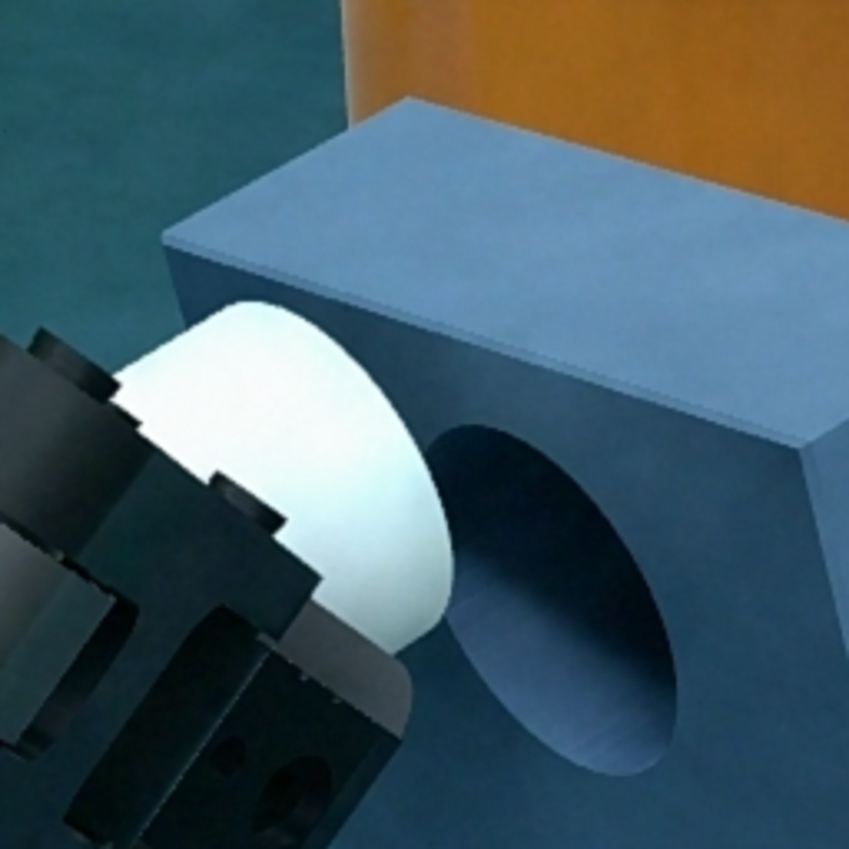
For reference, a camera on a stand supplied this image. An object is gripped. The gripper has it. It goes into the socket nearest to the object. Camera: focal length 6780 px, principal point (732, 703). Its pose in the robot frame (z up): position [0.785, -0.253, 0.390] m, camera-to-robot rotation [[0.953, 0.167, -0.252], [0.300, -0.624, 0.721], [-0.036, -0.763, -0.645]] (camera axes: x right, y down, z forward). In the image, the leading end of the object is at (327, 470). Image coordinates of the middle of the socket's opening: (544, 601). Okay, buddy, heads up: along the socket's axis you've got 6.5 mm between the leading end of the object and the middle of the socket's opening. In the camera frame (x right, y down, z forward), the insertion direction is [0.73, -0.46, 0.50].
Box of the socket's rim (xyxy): [414, 425, 676, 775]
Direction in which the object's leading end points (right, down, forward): [0.72, -0.49, 0.49]
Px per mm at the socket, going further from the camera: 7.5
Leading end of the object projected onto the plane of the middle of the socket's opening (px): (401, 426)
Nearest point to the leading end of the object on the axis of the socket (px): (470, 646)
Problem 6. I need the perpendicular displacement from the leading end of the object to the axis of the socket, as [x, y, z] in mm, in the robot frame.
[11.8, -6.7, -7.2]
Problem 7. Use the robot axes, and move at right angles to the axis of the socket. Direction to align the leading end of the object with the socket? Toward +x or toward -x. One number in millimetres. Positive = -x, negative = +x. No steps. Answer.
-11.8
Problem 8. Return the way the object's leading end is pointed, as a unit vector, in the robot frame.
[0.48, 0.88, 0.03]
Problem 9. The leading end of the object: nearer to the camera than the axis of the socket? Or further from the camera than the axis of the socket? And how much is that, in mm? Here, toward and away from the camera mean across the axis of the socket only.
Further, 4.4 mm
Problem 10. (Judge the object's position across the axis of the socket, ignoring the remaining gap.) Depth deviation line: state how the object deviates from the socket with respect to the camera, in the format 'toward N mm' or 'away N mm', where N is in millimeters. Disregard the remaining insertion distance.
away 4.4 mm
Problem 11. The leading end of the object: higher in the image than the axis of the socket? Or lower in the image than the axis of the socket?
Higher
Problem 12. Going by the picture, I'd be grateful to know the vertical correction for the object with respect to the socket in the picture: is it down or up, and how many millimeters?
Down, 14.7 mm
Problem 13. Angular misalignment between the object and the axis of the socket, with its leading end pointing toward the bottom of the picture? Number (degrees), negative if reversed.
-1
